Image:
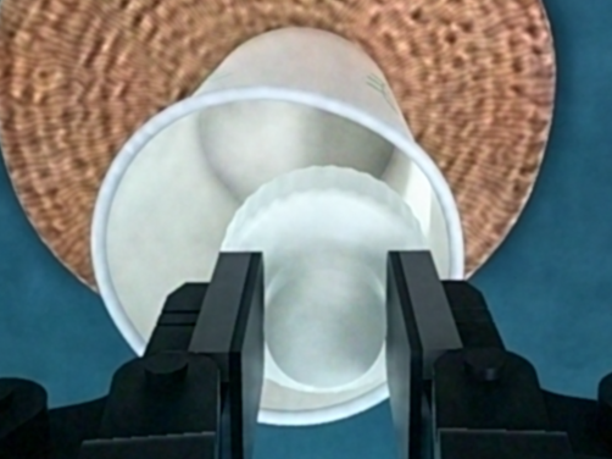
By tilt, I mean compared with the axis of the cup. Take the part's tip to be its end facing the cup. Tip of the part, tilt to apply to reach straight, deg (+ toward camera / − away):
7°

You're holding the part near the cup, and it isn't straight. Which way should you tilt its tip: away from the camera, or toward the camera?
toward

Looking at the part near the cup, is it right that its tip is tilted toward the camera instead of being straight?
No

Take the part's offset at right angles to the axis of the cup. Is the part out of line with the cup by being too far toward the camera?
Yes

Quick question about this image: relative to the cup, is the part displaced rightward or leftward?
It's displaced rightward.
